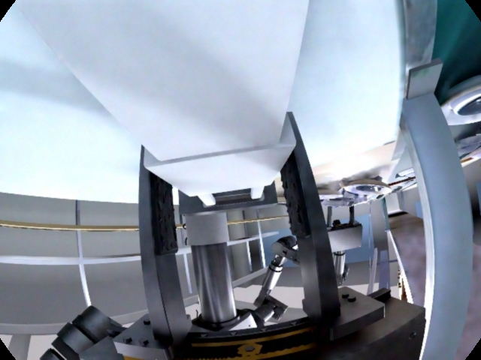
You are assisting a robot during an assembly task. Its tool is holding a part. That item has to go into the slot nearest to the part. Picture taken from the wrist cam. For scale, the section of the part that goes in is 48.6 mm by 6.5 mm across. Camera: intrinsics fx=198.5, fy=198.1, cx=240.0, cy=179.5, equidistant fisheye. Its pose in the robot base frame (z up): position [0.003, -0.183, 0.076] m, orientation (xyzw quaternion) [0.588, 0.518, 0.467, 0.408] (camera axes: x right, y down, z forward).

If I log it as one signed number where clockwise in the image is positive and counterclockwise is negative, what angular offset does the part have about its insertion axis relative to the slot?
-1.9°

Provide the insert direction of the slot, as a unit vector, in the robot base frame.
[1.00, 0.00, 0.00]

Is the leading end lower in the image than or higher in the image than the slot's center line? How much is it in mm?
0 mm

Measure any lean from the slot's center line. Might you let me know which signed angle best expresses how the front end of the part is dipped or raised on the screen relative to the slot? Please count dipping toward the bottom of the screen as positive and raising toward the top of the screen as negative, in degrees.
+4.6°

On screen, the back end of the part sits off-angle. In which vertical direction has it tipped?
Up

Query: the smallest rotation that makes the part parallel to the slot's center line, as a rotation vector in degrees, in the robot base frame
[0, 5, 0]

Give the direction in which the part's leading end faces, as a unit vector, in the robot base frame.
[1.00, 0.00, 0.08]
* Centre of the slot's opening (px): (233, 199)
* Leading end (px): (233, 198)
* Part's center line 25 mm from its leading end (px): (230, 191)
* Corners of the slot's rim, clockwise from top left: (205, 198), (260, 192), (261, 200), (206, 206)
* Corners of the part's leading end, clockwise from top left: (205, 199), (260, 190), (261, 197), (205, 206)
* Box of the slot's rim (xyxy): [205, 192, 261, 206]
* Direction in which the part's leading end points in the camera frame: [0.04, 0.31, 0.95]

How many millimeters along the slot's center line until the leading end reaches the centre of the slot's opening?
Unclear from nearly end-on: about 3 to 22 mm. A look from the side would help.
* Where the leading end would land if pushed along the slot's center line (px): (233, 199)
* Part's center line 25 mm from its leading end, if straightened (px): (231, 194)
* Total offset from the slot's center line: 0 mm
